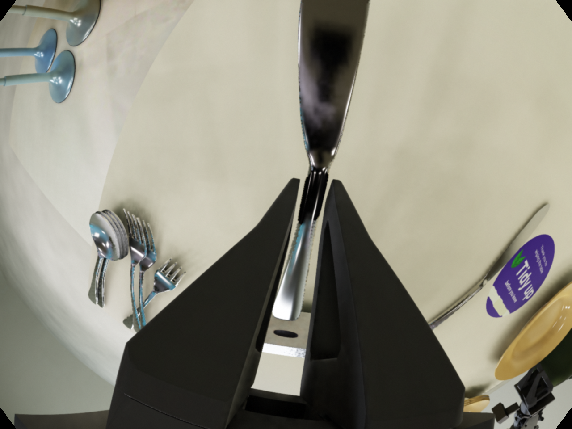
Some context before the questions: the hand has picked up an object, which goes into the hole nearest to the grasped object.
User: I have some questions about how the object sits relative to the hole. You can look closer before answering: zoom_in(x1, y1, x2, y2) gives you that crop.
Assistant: zoom_in(230, 260, 330, 360)
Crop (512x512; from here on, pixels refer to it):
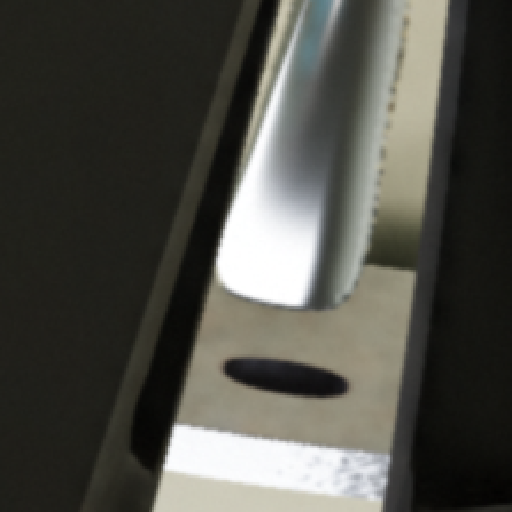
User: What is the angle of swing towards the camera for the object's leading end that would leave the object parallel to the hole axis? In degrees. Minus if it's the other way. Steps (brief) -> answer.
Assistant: If it were straight, the object would be seen about 26° from end-on
It's seen about 27° from end-on
Its tail end leans 27 - 26 = 1° farther from the camera, so its leading end points closer to the camera
Answer: -1
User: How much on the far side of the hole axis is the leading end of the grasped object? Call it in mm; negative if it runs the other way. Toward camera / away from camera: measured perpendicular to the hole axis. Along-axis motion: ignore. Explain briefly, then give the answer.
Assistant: Leading end at (277, 303), hole at (285, 377)
Gap along the axis ≈ 32.1 mm
Pushed straight in, it lands at (256, 387)
Its miss has a component of 17.6 px closer to the camera
Scale that way ≈ 5.74 px/mm
Offset = 17.6 / 5.74 = 3.1 mm
Answer: -3.1
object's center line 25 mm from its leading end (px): (300, 211)
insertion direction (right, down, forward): [-0.11, 0.77, 0.63]
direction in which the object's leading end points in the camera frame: [-0.11, 0.78, 0.62]
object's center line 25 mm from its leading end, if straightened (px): (300, 213)
